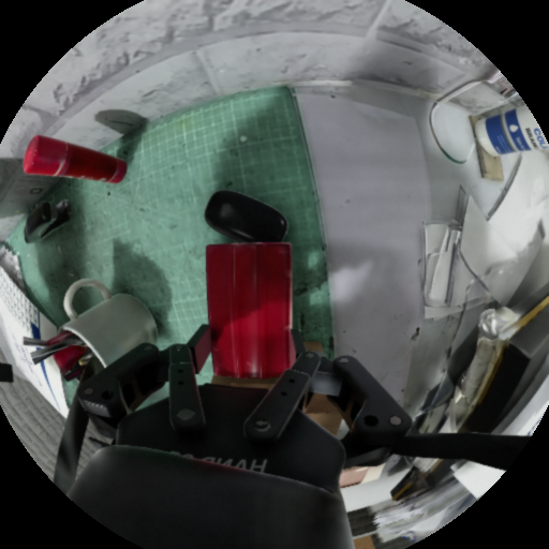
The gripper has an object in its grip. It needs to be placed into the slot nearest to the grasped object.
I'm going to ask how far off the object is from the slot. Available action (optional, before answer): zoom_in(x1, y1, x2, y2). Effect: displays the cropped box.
zoom_in(140, 210, 360, 430)
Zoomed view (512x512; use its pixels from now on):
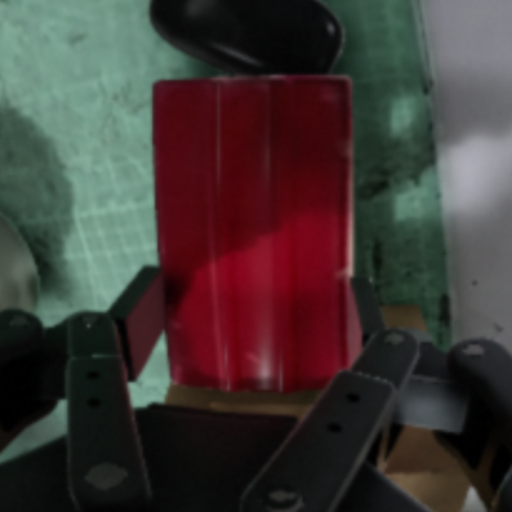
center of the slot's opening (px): (300, 413)
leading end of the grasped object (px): (258, 390)
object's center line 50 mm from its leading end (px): (252, 251)
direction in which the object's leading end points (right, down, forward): [0.01, 1.00, 0.05]
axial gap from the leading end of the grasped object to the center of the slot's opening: 8.1 mm
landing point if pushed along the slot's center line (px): (260, 407)
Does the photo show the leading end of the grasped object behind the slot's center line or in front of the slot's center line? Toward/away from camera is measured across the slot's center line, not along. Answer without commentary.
behind
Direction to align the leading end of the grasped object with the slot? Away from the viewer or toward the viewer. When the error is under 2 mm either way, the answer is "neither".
toward
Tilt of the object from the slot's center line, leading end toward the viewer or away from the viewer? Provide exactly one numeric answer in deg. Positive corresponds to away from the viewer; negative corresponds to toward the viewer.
-12
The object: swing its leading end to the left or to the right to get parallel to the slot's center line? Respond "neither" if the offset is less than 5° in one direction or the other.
neither
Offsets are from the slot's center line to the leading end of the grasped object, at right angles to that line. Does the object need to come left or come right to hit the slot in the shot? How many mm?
Right, 14.0 mm
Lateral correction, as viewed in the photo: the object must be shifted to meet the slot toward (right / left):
Right
